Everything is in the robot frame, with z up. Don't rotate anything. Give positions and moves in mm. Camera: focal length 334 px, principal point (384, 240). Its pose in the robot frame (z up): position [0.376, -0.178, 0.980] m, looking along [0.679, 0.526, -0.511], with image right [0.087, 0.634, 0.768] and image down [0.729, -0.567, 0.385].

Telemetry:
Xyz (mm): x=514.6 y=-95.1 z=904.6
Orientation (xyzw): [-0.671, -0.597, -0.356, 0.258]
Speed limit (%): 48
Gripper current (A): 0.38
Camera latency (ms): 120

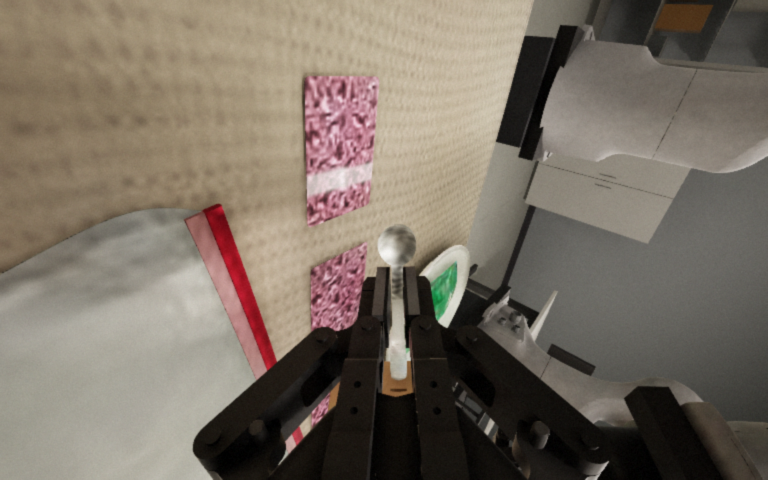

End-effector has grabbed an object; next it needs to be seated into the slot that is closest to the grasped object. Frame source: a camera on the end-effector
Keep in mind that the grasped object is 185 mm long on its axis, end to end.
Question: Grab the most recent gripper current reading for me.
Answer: 0.38 A
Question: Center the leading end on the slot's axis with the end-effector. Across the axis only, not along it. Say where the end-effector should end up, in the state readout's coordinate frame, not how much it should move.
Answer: x=514.5 y=-98.4 z=906.5
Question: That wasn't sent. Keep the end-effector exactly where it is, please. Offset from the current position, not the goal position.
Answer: x=0.0 y=0.0 z=0.0
